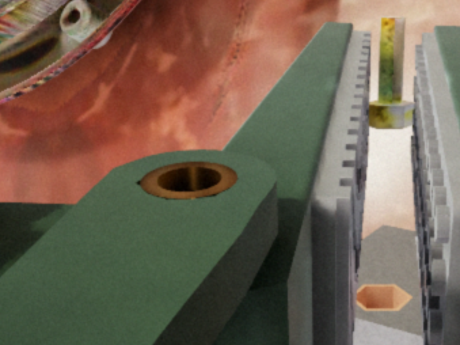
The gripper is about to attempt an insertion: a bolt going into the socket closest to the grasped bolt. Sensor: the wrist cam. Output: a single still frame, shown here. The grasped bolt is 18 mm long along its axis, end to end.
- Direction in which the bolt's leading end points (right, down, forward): [0.02, 0.96, 0.27]
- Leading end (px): (389, 125)
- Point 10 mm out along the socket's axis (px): (379, 248)
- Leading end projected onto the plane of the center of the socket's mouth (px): (390, 305)
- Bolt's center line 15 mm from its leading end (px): (388, 33)
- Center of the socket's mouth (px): (380, 297)

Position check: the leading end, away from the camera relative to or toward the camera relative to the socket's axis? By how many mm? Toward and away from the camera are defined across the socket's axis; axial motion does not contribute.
Toward, 3.1 mm

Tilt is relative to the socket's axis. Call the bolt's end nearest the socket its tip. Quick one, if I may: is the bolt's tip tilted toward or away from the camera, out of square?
Toward

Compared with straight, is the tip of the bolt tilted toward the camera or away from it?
The tip is tilted 5° toward the camera.
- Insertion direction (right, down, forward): [0.01, 0.94, 0.35]
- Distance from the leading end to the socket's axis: 3.7 mm
